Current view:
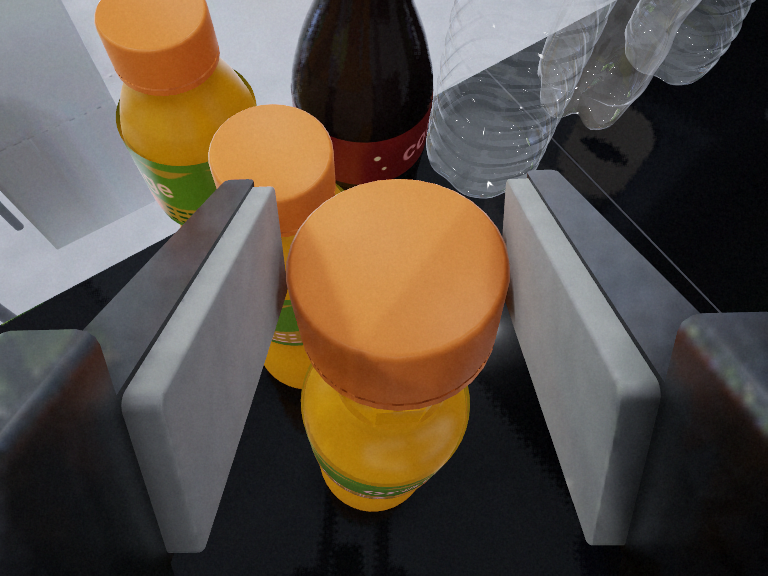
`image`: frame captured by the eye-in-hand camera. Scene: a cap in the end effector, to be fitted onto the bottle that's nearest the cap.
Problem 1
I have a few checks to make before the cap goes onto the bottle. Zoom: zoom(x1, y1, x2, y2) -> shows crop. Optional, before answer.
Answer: zoom(190, 80, 620, 510)
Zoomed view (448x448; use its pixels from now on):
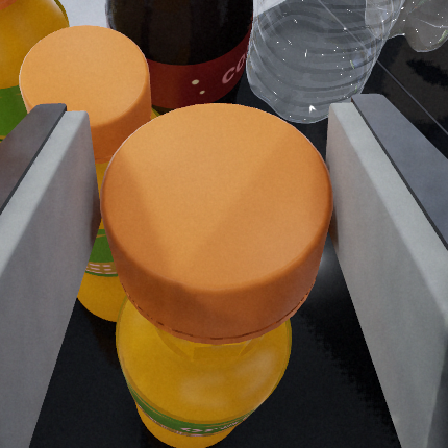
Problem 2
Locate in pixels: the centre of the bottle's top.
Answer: (213,288)
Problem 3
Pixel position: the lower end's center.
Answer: (217,248)
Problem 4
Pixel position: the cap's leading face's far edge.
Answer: (235,169)
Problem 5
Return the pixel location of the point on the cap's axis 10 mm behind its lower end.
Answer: (216,215)
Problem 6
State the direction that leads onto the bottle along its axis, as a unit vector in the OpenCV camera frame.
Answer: [-0.05, 0.41, 0.91]
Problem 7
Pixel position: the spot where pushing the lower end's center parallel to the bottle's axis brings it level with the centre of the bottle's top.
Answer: (204,309)
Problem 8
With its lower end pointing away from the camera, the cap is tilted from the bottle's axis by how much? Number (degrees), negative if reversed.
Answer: -7
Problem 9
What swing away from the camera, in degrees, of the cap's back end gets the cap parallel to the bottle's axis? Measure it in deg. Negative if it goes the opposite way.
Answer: -7
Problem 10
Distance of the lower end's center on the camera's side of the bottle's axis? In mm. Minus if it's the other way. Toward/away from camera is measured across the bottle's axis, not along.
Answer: 5
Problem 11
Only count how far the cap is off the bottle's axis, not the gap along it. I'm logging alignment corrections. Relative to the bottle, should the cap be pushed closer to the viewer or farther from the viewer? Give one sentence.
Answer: It should be pushed farther from the viewer.
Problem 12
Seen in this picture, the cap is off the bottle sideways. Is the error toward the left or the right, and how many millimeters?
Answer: Toward the left, 1 mm
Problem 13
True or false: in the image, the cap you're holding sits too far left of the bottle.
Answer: True
